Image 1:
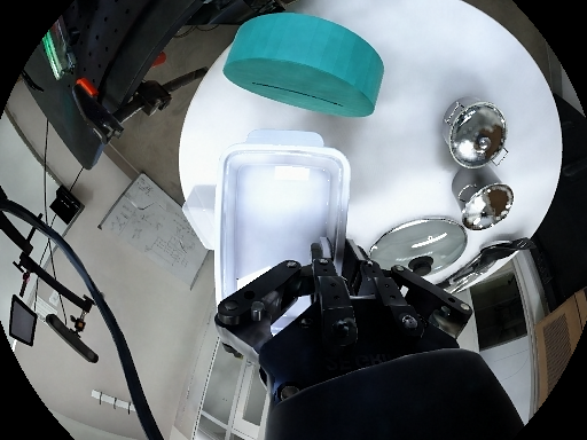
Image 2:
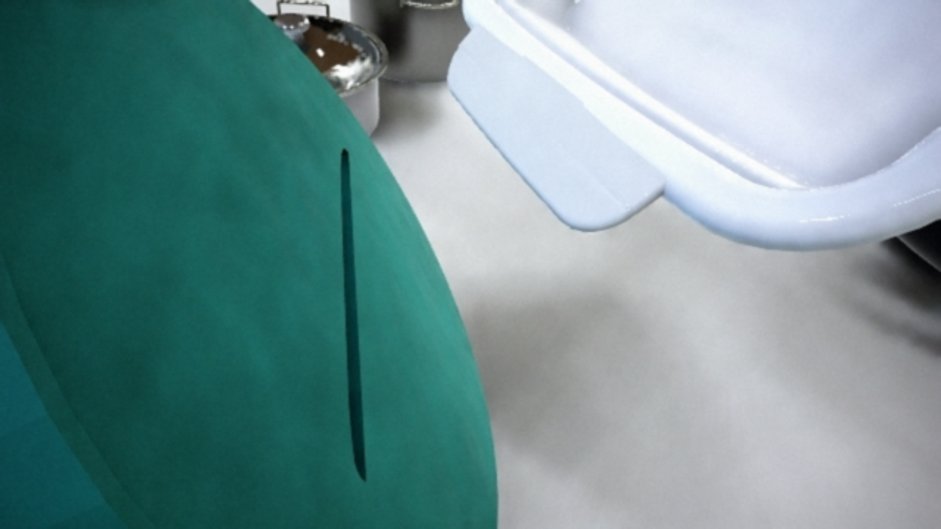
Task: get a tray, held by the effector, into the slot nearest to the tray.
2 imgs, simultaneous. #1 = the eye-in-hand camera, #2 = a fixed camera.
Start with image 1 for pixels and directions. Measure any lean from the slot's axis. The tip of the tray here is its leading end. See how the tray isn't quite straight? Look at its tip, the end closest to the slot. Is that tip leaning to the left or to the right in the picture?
Left

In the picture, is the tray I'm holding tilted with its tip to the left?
Yes

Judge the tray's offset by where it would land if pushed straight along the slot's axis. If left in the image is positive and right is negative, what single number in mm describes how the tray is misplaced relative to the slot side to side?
+1 mm

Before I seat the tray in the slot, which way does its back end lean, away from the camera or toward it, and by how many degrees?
Toward the camera, by 14 degrees.

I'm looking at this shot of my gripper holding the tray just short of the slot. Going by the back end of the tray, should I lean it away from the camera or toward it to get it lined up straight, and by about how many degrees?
Away from the camera, 14°

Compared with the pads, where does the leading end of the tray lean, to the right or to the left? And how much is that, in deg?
1° left

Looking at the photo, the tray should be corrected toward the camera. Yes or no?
No

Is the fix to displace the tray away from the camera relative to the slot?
Yes
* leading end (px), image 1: [285, 129]
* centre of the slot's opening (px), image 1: [297, 92]
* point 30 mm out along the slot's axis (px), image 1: [287, 126]
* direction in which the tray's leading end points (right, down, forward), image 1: [0.07, -0.99, -0.10]
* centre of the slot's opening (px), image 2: [349, 269]
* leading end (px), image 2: [494, 147]
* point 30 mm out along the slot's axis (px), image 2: [499, 195]
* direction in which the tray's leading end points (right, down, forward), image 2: [-0.71, 0.67, 0.21]
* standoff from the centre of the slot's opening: 33 mm
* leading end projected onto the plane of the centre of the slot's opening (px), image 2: [317, 238]
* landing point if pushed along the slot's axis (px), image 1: [297, 89]
